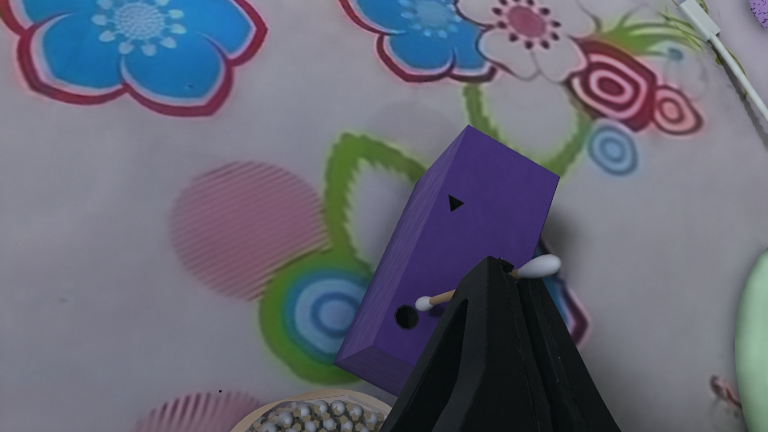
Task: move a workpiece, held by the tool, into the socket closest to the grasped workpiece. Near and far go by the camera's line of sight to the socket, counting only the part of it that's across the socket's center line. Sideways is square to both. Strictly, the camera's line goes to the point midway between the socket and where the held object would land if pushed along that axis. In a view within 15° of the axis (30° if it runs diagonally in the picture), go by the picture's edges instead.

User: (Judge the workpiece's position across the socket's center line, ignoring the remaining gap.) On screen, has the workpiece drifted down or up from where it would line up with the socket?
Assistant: Up
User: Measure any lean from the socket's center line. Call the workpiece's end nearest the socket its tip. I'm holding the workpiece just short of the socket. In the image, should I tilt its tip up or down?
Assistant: Down
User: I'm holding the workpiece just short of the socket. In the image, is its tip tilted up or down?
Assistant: Up
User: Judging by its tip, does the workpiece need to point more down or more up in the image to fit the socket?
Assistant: down
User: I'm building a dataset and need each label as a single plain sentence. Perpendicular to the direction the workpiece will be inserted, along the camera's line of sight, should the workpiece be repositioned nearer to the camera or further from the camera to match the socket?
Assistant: It should be repositioned nearer to the camera.
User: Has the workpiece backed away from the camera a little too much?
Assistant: Yes
